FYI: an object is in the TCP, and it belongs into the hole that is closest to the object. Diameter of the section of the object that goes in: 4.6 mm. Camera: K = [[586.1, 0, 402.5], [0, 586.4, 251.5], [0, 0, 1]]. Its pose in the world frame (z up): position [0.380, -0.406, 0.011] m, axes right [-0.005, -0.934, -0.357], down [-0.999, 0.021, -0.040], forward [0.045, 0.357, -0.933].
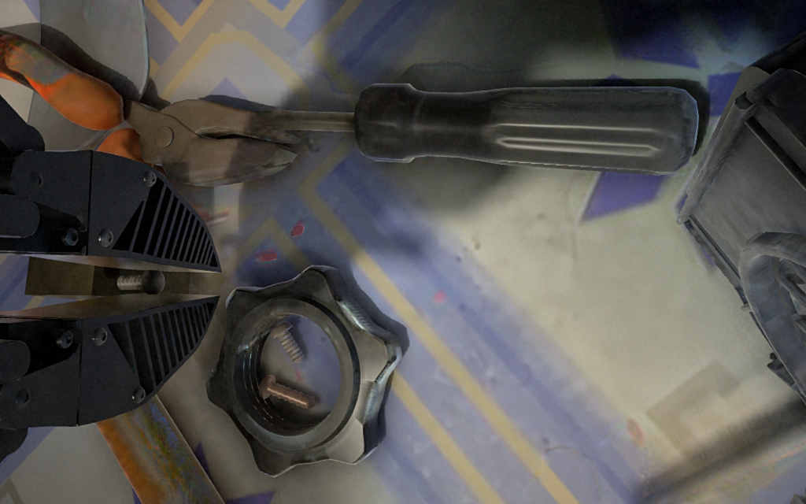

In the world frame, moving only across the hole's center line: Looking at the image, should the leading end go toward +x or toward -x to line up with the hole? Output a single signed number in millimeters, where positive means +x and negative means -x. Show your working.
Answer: Move toward the bottom of the picture ≈ -4.2 mm, along [-1.00, 0.00, -0.01]
Move further from the camera ≈ -0.1 mm, along [0.01, 0.00, -1.00]
x: -4.2 × -1.0 + -0.1 × 0.01 = 4.2 mm
=> 4.2

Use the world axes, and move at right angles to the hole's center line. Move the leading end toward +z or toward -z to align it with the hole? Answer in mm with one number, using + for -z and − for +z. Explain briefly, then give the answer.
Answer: Move toward the bottom of the picture ≈ -4.2 mm, along [-1.00, 0.00, -0.01]
Move further from the camera ≈ -0.1 mm, along [0.01, 0.00, -1.00]
z: -4.2 × -0.01 + -0.1 × -1.0 = 0.1 mm
=> -0.1

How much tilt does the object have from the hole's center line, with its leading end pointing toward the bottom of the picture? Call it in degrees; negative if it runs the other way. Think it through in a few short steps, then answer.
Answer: Leading end at [118, 282]
10 mm back along its center line: [142, 282]
If it were straight, that would be at [142, 282]
The difference has a component of 0.7 px toward the top of the picture
At about 3.23 px/mm, that's 0.7 / 3.23 = 0.2 mm
Its back end leans asin(0.2 / 10) = 1° that way, so its leading end points toward the bottom of the picture
=> 1

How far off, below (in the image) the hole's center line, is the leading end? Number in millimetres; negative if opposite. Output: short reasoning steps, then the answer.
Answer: Leading end at [118, 282], hole at [112, 269]
Gap along the axis ≈ 2.4 mm
Pushed straight in, it lands at [112, 282]
Its miss has a component of 13.3 px toward the bottom of the picture
Scale that way ≈ 3.15 px/mm
Offset = 13.3 / 3.15 = 4.2 mm
=> 4.2

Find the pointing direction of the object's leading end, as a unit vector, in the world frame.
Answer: [-0.02, 1.00, 0.01]

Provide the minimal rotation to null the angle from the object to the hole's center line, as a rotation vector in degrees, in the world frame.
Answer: [0, 0, -1]
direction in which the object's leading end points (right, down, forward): [-0.94, 0.04, 0.35]
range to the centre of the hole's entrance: 20.8 cm
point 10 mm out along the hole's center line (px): [136, 269]
